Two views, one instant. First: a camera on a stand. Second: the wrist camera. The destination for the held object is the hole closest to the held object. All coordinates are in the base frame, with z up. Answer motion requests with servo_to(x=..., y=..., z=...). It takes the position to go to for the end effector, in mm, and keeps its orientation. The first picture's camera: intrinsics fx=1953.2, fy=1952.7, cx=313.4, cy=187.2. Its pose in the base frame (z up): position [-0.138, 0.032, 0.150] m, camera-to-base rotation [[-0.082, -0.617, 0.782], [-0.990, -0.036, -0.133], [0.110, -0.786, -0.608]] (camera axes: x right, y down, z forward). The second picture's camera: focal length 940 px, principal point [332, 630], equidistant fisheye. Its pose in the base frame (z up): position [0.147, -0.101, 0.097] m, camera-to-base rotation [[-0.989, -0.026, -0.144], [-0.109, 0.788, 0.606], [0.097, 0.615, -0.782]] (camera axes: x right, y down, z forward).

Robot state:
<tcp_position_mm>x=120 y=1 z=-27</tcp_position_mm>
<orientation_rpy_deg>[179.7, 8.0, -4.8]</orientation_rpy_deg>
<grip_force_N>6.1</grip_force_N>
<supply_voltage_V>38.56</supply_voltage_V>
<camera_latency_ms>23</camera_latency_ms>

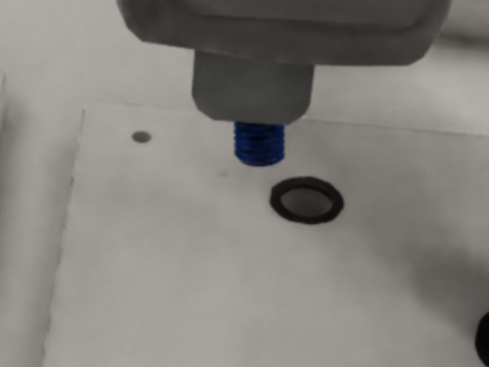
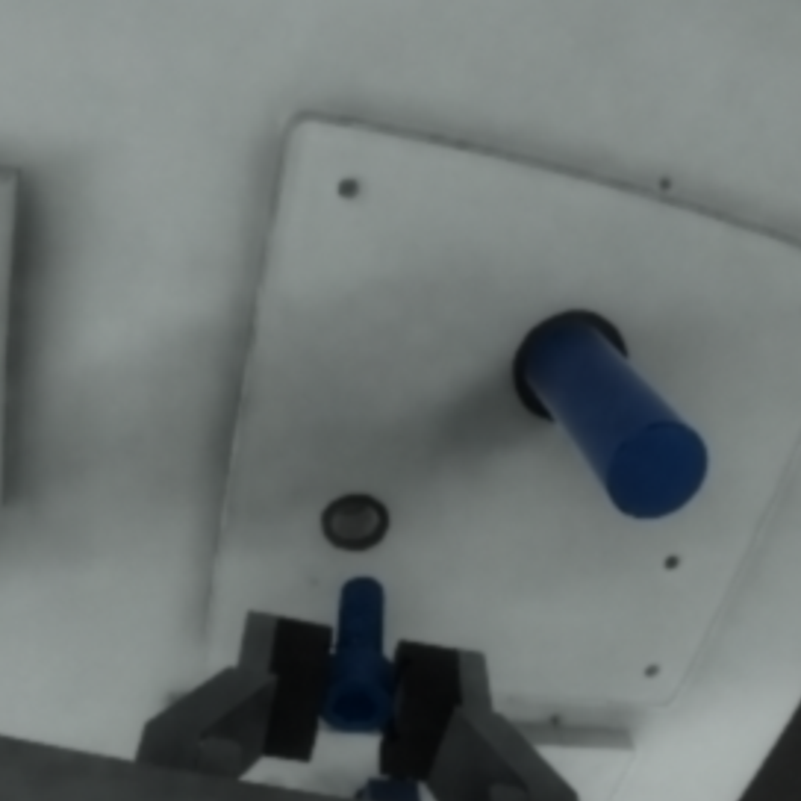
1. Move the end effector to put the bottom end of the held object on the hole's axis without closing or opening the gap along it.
servo_to(x=121, y=-8, z=-27)
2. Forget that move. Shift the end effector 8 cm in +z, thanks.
servo_to(x=120, y=1, z=53)
